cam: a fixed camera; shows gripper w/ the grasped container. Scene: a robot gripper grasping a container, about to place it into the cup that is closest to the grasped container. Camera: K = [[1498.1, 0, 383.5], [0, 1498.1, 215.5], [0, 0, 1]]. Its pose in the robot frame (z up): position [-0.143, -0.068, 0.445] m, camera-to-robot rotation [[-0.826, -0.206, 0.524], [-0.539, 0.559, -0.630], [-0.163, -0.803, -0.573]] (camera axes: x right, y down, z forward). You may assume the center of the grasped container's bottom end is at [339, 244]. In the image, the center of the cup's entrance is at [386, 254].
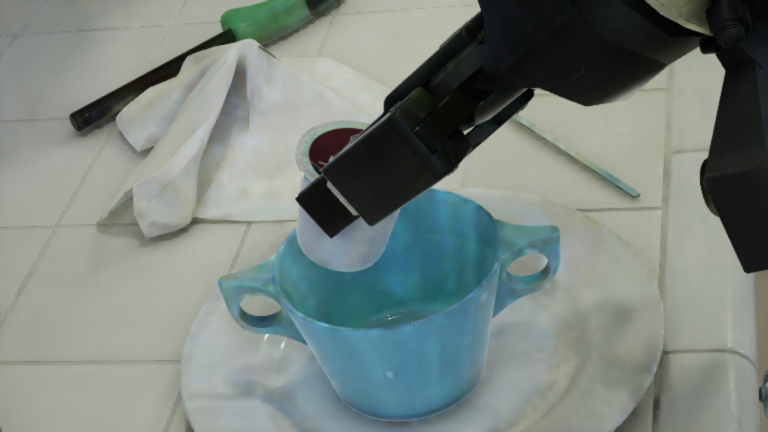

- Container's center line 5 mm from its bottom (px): [341, 235]
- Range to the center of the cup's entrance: 62.6 cm
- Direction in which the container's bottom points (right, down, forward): [-0.20, 0.74, 0.65]
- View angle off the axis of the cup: 54 degrees
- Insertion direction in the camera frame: [0.16, 0.80, 0.57]
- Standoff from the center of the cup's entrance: 7.7 mm
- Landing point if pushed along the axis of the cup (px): [342, 258]
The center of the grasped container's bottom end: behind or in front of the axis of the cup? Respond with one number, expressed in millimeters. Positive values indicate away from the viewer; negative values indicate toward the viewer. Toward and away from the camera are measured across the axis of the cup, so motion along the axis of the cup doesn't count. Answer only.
3.4
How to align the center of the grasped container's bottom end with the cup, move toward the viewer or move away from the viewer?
Toward
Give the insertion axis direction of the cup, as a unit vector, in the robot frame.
[0.00, 0.00, -1.00]
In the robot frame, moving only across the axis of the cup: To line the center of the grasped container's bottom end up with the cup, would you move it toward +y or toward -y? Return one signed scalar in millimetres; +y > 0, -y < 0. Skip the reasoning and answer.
-9.5
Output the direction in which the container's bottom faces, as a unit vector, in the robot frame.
[0.35, 0.11, -0.93]
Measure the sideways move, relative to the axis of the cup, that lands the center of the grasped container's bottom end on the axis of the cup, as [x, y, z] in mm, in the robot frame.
[-16.1, -9.5, 0.0]
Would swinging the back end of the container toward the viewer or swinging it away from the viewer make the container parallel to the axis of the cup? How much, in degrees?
Away, 9 degrees
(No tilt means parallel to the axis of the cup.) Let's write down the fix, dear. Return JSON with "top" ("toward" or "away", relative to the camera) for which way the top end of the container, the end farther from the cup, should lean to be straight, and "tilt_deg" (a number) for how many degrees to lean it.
{"top": "away", "tilt_deg": 9}
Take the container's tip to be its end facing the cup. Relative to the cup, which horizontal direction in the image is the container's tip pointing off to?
Left
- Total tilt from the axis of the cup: 21 degrees
